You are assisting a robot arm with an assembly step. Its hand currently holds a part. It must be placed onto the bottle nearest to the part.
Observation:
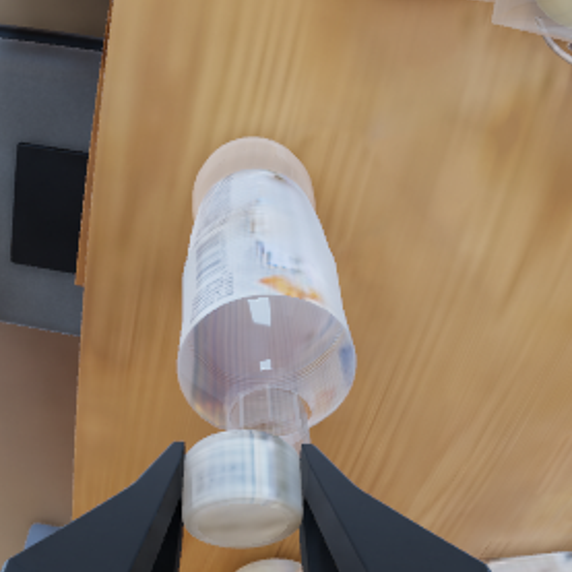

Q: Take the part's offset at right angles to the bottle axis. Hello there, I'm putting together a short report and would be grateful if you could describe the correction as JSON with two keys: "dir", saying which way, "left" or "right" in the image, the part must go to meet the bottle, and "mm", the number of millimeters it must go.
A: {"dir": "right", "mm": 7}

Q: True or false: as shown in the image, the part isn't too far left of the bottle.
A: False

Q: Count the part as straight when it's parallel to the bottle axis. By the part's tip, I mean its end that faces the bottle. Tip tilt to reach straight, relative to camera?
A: 12° away from the camera.

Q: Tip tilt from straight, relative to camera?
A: 12° toward the camera.

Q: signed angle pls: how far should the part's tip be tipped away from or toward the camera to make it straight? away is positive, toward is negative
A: +12°

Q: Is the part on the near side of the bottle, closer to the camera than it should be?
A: Yes

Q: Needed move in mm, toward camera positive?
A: -13 mm
